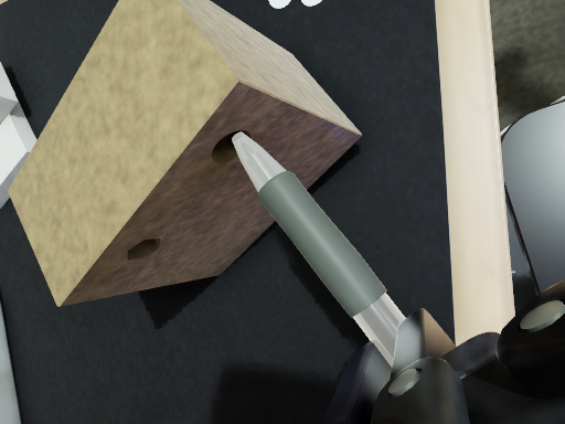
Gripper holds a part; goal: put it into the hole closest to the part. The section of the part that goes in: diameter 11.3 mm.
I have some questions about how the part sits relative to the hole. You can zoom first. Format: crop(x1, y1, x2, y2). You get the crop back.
crop(150, 40, 360, 250)
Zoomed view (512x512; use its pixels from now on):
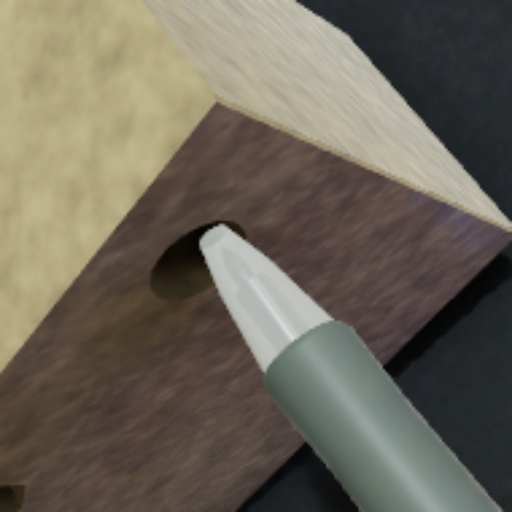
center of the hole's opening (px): (198, 262)
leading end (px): (213, 236)
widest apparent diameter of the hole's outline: 111 px
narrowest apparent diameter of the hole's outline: 58 px
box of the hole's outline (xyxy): [149, 220, 246, 300]
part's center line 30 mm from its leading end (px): (375, 447)
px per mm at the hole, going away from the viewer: 4.6
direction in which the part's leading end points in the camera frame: [-0.59, -0.77, 0.24]

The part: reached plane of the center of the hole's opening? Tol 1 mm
yes
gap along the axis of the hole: 0 mm
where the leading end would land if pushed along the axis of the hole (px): (211, 233)

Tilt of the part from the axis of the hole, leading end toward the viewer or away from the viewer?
toward

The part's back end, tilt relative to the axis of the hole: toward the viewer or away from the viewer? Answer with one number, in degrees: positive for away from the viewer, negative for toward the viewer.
6

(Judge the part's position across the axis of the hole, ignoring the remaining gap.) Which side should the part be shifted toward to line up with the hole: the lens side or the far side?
the far side

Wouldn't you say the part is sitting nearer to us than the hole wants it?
Yes

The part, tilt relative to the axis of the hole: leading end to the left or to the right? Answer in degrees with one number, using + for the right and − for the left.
-2
